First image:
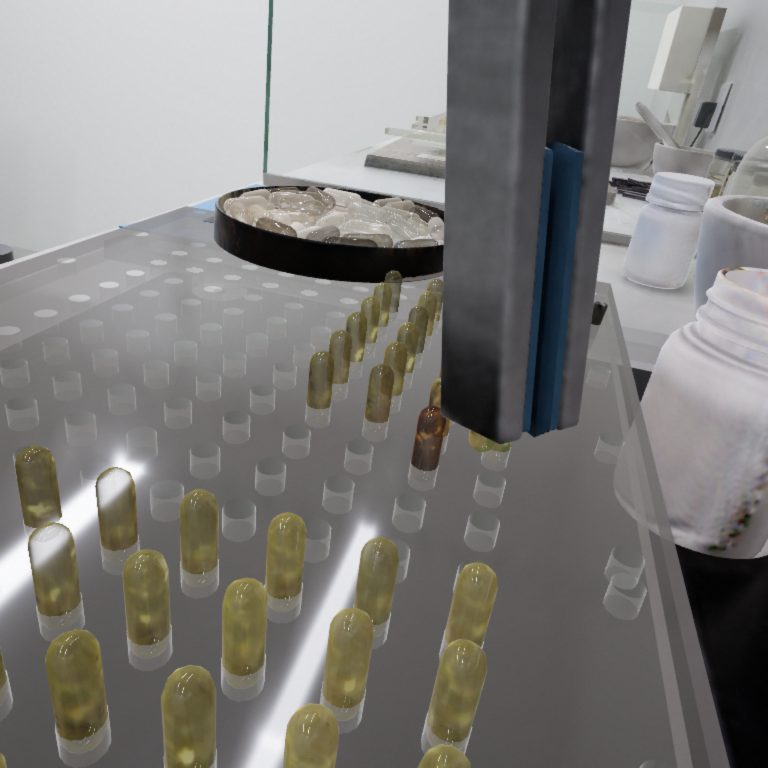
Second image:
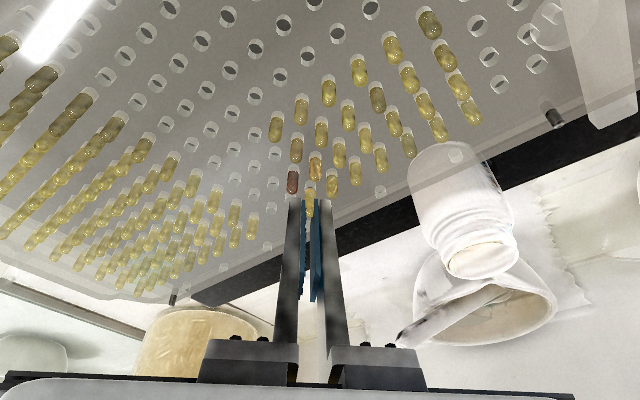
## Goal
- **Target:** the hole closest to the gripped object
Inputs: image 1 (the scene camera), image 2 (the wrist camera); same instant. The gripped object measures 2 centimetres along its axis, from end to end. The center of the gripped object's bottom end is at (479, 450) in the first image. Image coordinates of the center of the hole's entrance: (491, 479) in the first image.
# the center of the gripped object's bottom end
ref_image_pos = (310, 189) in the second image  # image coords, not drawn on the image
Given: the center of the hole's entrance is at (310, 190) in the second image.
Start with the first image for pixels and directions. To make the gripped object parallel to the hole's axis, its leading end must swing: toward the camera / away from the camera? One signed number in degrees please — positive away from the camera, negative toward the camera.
0

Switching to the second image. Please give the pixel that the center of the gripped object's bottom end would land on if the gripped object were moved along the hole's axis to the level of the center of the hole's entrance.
(310, 184)

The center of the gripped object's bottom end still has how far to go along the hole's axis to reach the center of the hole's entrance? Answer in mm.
5 mm

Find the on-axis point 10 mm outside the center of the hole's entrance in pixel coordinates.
(309, 203)

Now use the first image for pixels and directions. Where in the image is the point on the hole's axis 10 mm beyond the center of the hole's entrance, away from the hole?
(500, 441)

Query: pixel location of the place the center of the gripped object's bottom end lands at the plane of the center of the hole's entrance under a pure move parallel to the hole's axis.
(476, 467)

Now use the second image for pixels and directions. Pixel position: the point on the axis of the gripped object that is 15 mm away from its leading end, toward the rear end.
(309, 209)

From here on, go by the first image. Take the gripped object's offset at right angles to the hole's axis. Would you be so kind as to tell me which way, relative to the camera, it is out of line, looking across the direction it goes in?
Away from the camera
